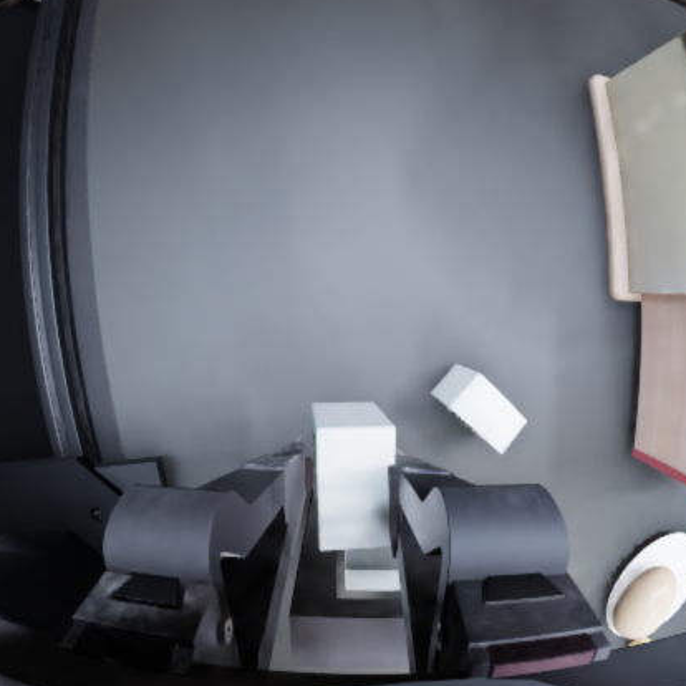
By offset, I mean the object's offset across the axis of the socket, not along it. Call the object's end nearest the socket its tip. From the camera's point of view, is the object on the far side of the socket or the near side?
The near side

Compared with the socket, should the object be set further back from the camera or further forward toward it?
Further back

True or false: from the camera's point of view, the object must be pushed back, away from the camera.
True

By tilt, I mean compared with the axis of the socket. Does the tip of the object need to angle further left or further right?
Further left

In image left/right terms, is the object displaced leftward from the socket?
Yes

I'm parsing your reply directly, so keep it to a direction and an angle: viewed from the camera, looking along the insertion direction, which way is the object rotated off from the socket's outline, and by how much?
counterclockwise 7°

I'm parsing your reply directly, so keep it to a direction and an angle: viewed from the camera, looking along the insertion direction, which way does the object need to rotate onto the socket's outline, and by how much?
clockwise 7°

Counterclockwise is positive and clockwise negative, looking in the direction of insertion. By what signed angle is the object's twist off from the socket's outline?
+7°
